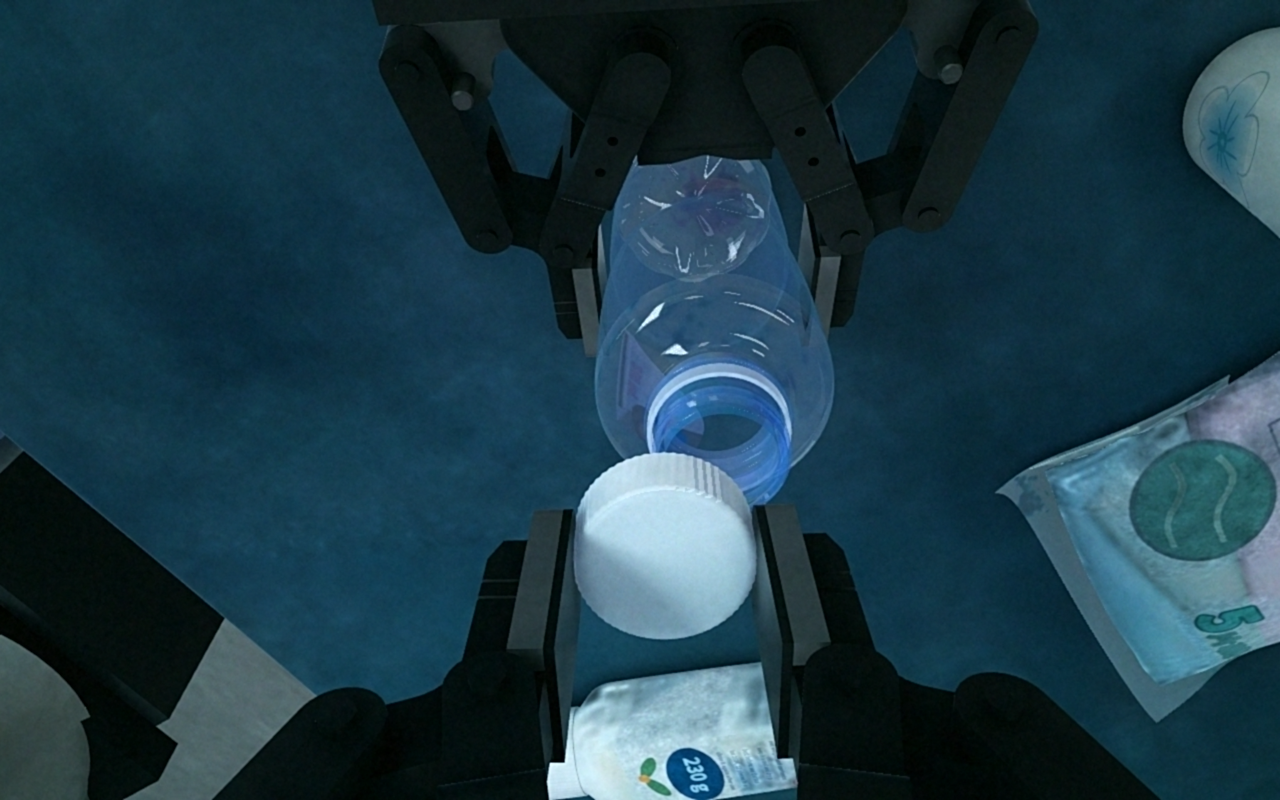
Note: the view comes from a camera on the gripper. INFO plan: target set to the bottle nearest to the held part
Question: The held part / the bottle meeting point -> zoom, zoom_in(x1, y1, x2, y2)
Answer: zoom_in(450, 220, 950, 720)
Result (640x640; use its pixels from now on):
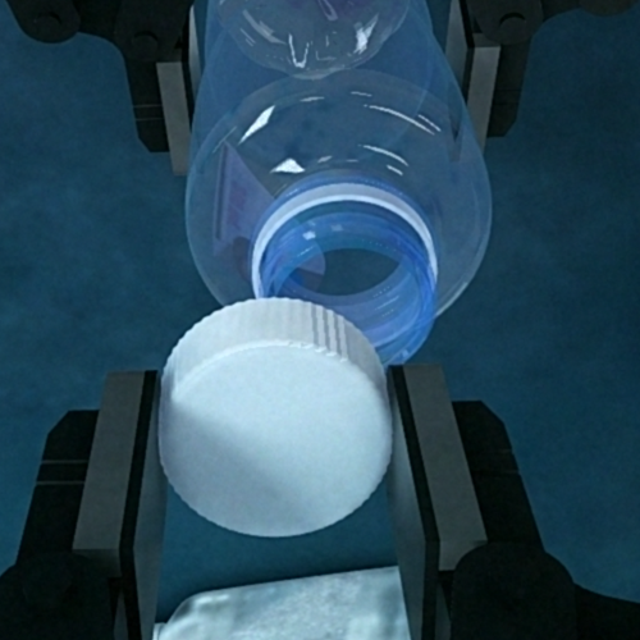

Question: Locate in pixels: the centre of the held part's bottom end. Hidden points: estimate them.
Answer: (273, 396)

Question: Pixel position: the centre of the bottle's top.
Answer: (348, 313)

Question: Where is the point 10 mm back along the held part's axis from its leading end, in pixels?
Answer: (275, 438)

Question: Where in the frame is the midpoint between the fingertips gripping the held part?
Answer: (275, 451)

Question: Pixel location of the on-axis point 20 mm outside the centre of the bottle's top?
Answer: (357, 387)

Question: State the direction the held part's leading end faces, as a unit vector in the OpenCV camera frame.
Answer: [0.00, -0.43, 0.90]

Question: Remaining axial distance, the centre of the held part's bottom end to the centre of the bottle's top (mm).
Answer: 29.8 mm

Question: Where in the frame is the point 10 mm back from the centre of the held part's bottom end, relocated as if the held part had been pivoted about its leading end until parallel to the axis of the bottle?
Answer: (274, 442)

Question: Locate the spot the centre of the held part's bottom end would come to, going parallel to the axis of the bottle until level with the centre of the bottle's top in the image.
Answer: (271, 283)

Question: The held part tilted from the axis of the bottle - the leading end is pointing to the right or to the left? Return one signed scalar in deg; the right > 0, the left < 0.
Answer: -1

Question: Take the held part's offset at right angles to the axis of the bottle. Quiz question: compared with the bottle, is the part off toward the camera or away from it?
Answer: Toward it

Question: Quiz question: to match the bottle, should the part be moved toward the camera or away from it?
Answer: Away from it

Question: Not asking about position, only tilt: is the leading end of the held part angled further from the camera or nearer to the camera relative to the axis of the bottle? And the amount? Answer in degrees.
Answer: Further, 4 degrees
